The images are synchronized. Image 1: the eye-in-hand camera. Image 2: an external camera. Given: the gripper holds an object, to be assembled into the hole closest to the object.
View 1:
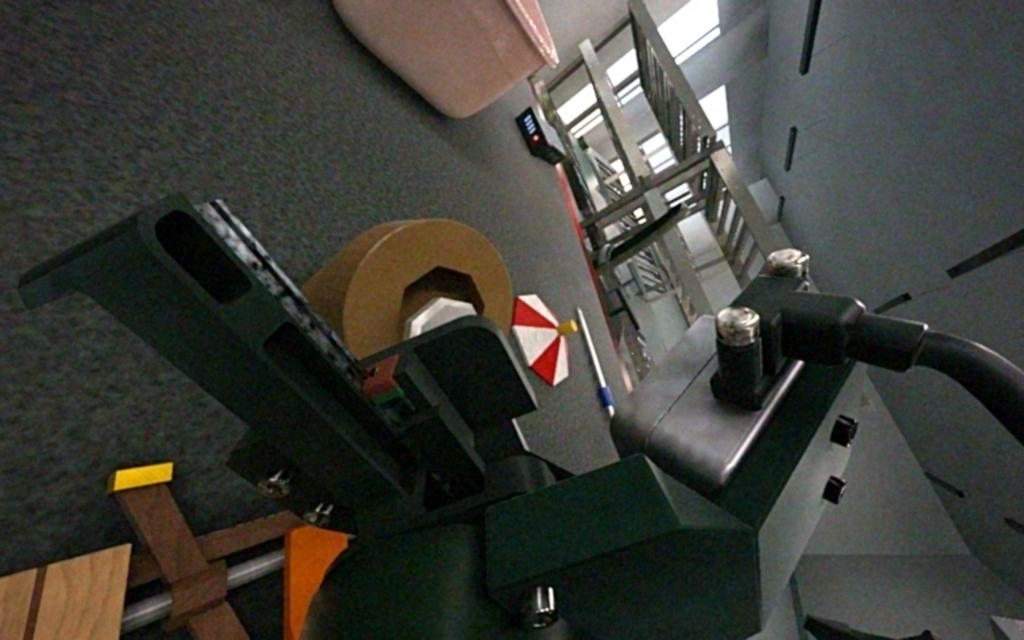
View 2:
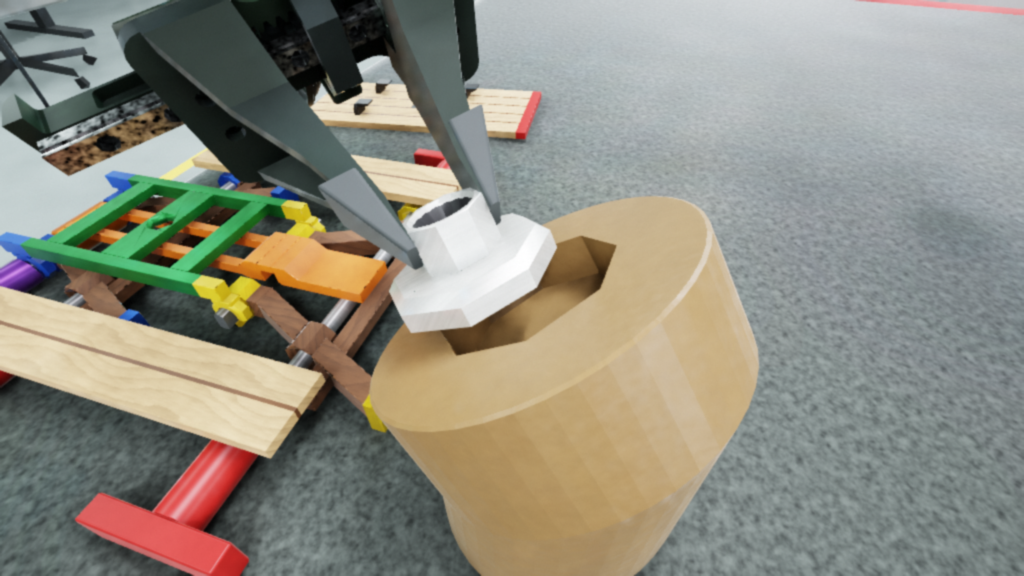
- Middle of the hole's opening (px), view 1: (444,316)
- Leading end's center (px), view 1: (443,345)
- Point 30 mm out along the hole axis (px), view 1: (479,328)
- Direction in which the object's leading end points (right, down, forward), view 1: [-0.73, -0.06, 0.68]
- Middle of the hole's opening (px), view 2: (524,289)
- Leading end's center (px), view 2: (475,278)
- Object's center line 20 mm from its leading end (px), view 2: (445,218)
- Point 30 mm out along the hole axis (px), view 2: (469,194)
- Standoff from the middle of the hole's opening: 6.8 mm
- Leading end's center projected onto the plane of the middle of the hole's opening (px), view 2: (487,297)
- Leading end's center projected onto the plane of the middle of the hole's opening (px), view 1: (436,342)
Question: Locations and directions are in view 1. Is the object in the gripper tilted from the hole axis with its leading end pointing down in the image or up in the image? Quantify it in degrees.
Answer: Down, 8°
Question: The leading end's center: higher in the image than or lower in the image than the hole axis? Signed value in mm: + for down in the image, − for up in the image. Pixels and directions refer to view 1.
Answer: 13.9
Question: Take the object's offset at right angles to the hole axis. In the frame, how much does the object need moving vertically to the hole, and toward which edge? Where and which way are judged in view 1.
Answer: 13.9 mm, toward the top edge
